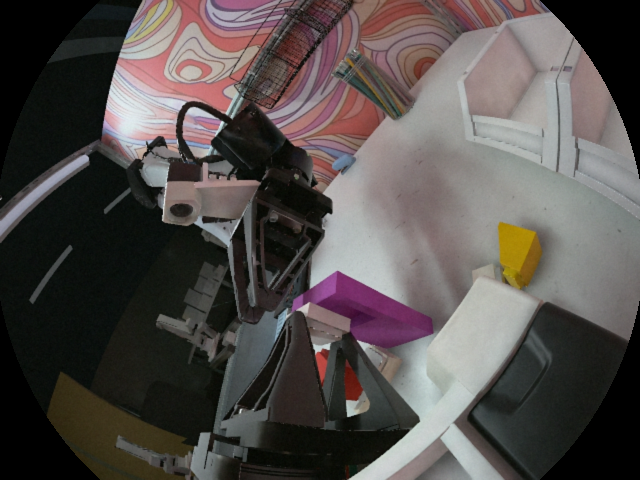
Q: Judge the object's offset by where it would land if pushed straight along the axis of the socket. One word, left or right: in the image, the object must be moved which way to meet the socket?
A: right

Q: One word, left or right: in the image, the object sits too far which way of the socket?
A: left

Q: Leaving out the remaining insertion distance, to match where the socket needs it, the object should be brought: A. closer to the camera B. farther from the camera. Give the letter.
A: B

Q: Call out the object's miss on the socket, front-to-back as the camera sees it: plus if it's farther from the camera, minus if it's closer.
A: -7.4 mm
